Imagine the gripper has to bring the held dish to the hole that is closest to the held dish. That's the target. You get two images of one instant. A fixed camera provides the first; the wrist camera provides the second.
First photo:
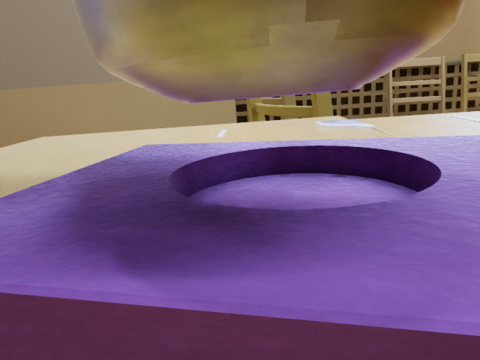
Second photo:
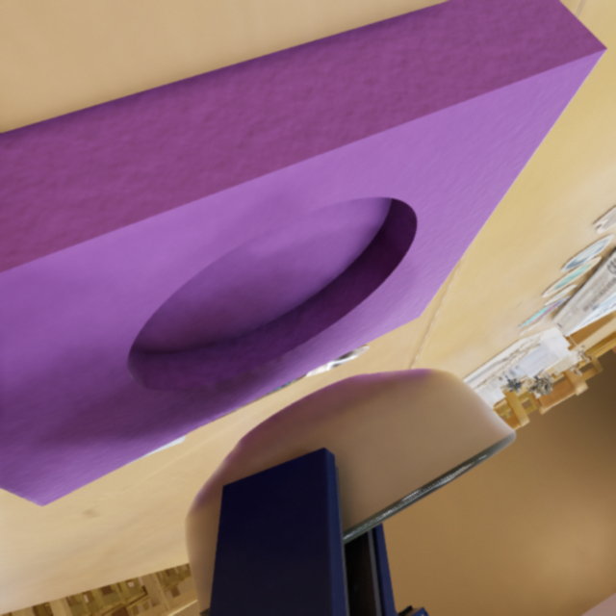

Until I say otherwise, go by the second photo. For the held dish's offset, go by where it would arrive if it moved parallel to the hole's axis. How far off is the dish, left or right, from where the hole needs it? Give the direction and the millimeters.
9.7 mm left
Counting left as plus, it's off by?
9.7 mm
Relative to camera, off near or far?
Far
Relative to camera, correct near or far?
Near
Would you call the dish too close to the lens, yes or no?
No
